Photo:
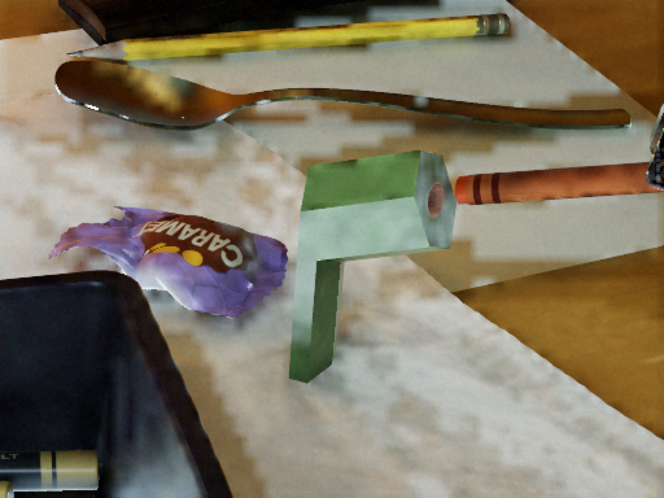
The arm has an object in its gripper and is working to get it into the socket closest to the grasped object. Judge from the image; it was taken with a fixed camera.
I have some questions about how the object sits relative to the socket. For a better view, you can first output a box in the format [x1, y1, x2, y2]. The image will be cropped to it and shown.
[350, 60, 620, 330]
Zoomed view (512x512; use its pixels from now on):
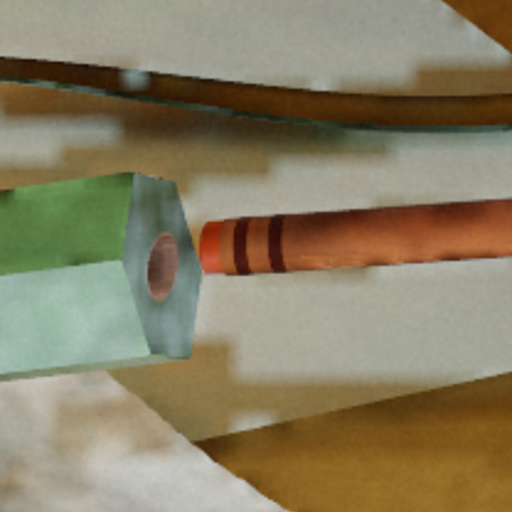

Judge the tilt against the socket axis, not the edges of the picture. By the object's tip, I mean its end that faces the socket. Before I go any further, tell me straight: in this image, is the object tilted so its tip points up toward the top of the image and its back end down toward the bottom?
Yes

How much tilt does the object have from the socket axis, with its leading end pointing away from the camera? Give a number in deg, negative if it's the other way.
-12

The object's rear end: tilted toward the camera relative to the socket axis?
no

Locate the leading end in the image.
(204, 248)

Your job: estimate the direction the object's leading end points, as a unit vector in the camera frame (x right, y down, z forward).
[-0.97, 0.06, 0.24]

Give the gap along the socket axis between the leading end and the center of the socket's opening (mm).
6.6 mm

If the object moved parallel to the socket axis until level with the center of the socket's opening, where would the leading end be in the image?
(162, 254)

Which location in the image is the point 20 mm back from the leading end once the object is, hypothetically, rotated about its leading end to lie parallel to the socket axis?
(336, 231)
